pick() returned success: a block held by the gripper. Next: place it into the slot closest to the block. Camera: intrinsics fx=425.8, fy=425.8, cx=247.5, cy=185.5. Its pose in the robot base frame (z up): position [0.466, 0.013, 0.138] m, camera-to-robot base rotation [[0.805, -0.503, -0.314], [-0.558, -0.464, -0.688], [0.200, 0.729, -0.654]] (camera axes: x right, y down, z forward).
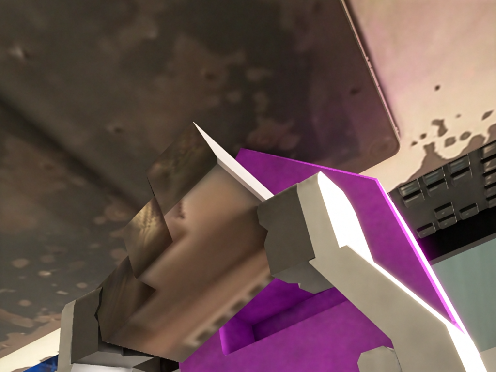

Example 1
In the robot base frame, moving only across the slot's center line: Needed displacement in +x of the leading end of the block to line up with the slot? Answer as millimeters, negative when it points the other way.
2.0

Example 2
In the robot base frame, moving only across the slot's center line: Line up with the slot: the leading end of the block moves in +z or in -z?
-z

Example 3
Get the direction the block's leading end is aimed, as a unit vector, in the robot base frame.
[0.02, -1.00, 0.02]

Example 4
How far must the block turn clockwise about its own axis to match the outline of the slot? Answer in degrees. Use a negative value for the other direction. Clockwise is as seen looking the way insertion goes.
16

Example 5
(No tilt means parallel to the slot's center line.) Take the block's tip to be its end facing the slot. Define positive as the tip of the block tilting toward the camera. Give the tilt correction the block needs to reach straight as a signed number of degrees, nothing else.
-3

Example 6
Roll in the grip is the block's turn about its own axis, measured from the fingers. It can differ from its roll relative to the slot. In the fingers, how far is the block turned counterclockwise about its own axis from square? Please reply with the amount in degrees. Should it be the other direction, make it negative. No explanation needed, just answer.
21

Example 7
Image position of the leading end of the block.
[235, 284]

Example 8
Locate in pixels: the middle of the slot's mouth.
[283, 300]

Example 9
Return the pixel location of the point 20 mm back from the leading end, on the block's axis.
[186, 258]

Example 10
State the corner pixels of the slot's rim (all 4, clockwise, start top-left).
[215, 307], [344, 243], [365, 292], [223, 356]

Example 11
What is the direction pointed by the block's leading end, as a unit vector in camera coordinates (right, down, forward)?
[0.58, 0.47, 0.67]

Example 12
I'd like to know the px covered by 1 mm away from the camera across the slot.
2.7

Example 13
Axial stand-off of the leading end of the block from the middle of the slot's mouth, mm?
25.7 mm

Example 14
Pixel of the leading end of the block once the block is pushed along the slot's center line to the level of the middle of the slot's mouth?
[279, 310]

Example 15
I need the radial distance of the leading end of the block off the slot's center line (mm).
3.1
